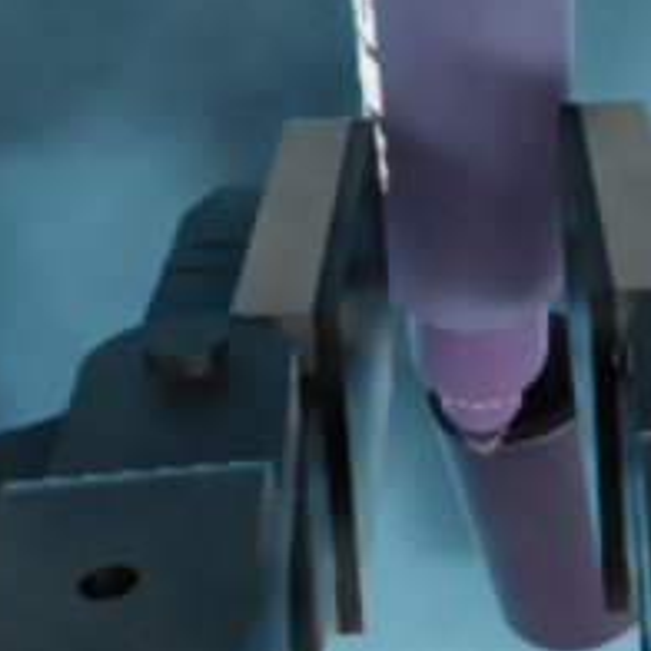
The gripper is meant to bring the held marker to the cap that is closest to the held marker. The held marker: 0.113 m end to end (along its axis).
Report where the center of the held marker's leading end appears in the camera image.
[483, 446]
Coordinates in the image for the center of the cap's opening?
[515, 374]
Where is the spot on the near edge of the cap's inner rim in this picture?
[530, 420]
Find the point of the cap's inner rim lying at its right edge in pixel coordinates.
[578, 353]
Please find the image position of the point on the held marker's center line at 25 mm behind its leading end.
[475, 261]
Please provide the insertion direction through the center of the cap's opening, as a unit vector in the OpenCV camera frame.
[0.18, 0.82, 0.53]
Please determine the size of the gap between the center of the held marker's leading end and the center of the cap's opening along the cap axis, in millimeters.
0.8
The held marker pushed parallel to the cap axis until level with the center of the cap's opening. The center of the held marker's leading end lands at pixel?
[485, 452]
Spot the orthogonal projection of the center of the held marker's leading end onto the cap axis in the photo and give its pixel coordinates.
[513, 368]
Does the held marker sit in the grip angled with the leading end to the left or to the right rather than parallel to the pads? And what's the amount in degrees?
1 degree left
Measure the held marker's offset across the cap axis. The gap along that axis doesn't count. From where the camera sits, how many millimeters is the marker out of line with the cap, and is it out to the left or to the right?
4.9 mm, to the left
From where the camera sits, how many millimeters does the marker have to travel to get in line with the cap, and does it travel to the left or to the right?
4.9 mm, to the right
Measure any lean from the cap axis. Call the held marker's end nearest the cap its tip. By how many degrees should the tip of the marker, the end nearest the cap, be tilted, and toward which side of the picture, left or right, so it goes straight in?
10° to the right
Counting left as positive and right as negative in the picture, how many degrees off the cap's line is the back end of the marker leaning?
-10°
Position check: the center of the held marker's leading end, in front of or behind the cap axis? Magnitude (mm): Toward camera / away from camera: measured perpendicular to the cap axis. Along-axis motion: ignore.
8.3 mm in front
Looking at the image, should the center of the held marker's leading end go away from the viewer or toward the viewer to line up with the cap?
away
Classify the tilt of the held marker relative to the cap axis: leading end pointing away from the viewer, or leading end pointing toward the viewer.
away
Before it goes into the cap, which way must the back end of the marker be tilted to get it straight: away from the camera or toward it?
The back end must be tilted 7° away from the camera.
